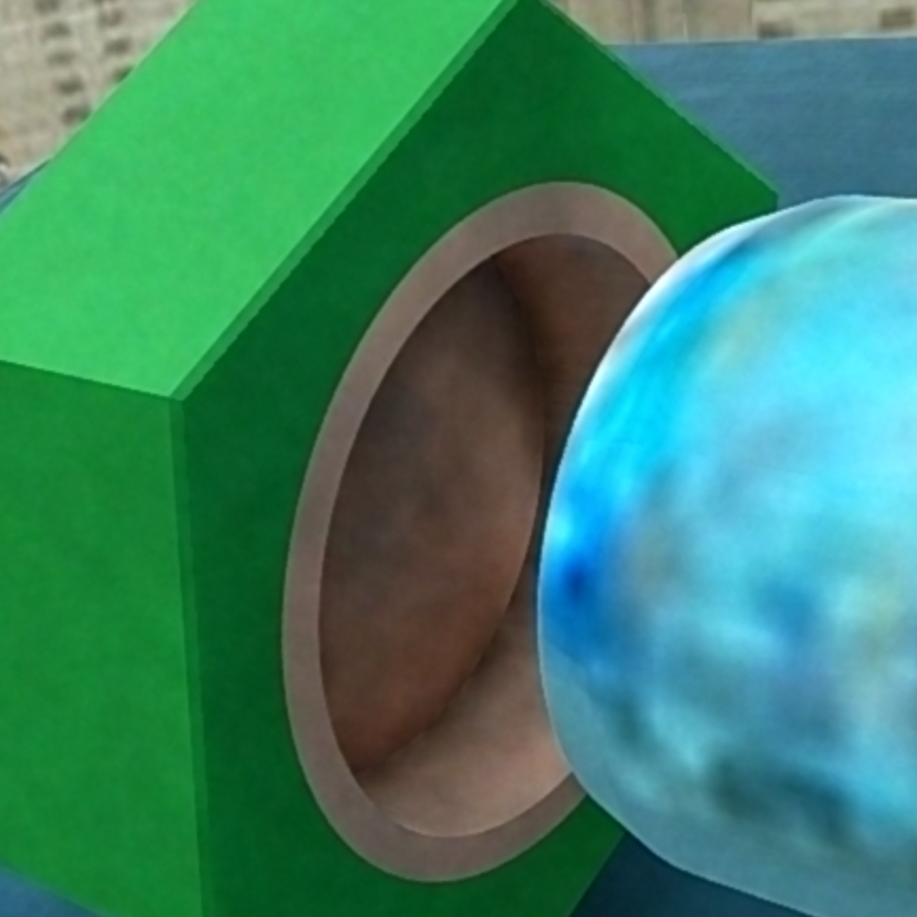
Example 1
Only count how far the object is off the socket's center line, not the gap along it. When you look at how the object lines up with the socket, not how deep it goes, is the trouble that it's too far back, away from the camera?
No
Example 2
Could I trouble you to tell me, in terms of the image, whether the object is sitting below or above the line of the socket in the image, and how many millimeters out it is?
Above, 5 mm
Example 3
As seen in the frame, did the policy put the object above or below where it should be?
Above
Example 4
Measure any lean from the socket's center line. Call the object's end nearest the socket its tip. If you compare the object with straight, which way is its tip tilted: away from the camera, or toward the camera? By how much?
Away from the camera, 2 degrees
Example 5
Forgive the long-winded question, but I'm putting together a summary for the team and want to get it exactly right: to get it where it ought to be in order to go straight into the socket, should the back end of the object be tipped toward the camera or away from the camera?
Away
